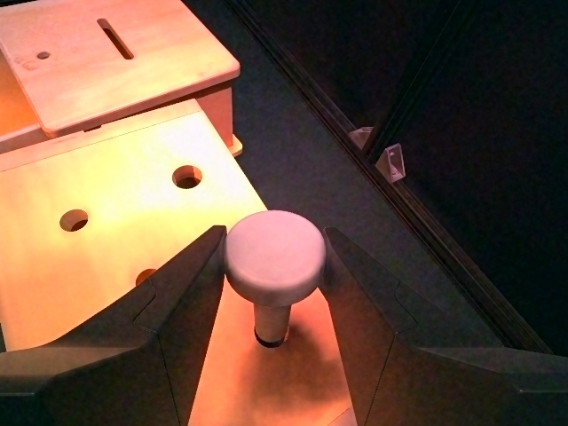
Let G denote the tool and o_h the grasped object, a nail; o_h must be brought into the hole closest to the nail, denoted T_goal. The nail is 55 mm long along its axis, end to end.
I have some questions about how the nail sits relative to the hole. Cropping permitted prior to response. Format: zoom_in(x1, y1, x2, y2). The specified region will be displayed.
zoom_in(220, 280, 330, 390)
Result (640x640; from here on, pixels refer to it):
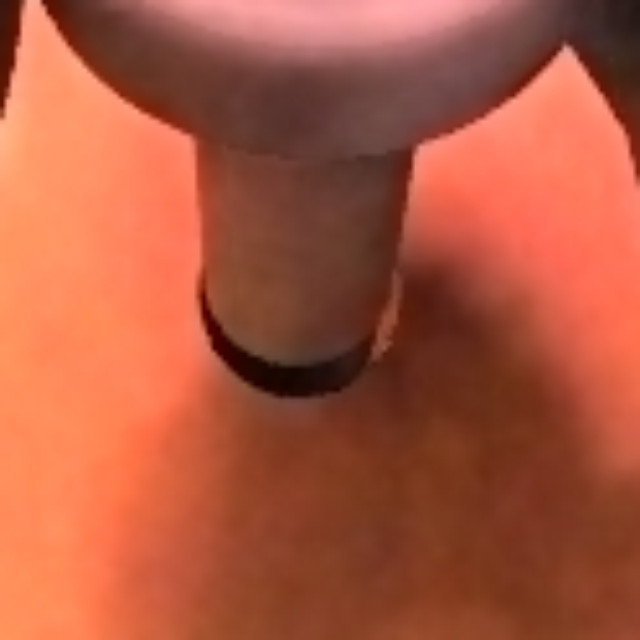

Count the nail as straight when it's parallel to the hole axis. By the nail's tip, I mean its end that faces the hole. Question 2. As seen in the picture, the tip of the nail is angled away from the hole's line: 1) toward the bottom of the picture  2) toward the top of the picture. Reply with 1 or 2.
1

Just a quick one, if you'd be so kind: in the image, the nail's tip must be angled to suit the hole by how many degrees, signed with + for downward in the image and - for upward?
-17°

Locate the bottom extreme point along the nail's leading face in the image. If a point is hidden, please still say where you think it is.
[297, 368]

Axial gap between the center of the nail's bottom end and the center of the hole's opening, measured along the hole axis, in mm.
Unclear when looking along the axis: about 3 to 19 mm. A look from the side would help.

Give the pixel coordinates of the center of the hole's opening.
[300, 288]

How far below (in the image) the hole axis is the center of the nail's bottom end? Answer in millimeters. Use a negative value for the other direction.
+0.2

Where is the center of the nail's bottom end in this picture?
[298, 274]

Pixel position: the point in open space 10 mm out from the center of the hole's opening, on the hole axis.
[313, 266]

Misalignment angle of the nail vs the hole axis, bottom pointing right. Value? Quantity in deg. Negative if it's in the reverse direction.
+4

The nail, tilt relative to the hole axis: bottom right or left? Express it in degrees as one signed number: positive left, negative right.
-4

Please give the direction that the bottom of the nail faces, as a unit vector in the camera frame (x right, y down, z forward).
[-0.05, 0.73, 0.69]

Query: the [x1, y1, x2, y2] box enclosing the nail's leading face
[204, 188, 392, 368]

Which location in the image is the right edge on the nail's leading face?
[392, 273]

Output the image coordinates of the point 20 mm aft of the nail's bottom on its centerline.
[305, 133]

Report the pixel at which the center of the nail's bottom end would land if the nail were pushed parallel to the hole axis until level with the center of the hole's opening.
[289, 290]

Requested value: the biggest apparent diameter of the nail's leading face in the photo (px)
189

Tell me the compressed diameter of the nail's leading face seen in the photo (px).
179
